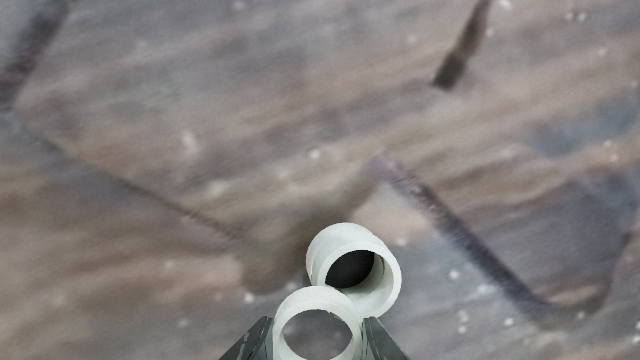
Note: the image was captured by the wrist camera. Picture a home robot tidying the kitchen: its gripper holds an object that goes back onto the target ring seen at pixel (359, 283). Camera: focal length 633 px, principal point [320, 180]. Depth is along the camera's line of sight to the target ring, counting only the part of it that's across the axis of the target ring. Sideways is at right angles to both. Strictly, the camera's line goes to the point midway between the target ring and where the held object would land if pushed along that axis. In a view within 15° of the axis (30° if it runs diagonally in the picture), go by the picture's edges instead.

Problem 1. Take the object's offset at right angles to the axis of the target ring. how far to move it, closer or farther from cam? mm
closer, 5.2 mm
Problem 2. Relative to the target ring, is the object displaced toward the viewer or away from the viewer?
Away from the viewer
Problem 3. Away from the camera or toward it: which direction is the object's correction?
Toward the camera.
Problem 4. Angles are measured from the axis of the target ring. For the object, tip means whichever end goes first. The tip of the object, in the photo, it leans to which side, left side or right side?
right
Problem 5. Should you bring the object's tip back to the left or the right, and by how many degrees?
The left, 7.4°
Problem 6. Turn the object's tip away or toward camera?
toward
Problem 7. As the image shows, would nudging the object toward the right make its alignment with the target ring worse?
No
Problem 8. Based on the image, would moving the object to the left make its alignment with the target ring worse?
Yes
